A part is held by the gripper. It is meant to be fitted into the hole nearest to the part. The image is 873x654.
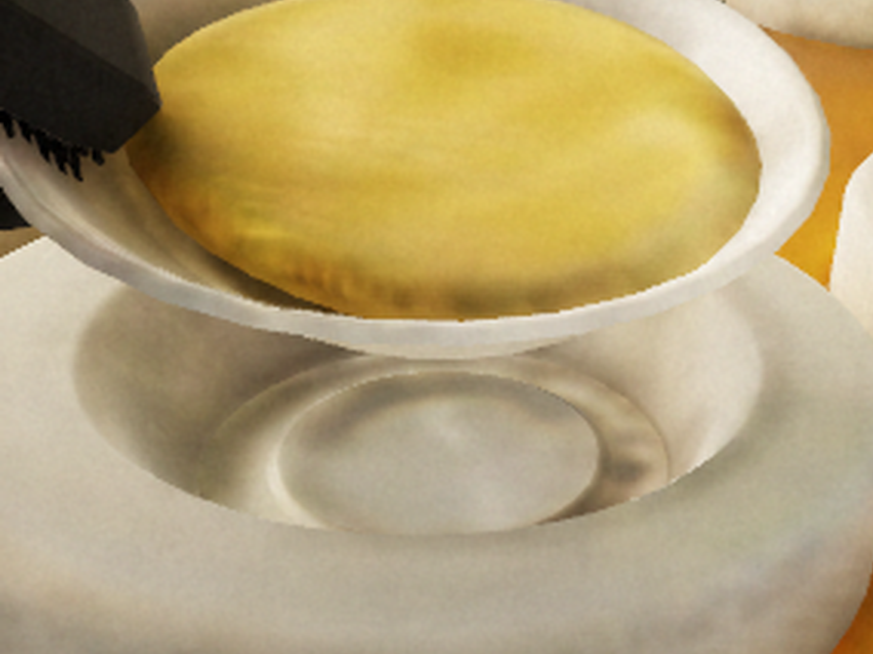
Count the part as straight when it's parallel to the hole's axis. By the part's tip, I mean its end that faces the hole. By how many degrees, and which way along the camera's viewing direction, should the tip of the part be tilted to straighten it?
10.5° toward the camera

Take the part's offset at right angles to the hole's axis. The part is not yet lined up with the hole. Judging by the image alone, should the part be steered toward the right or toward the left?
Toward the left

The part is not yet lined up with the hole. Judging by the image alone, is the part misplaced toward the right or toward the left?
Toward the right

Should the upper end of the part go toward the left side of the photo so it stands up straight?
No

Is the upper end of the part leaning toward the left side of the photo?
Yes

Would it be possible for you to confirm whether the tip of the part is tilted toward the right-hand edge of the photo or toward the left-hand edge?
It is tilted toward the right-hand edge.
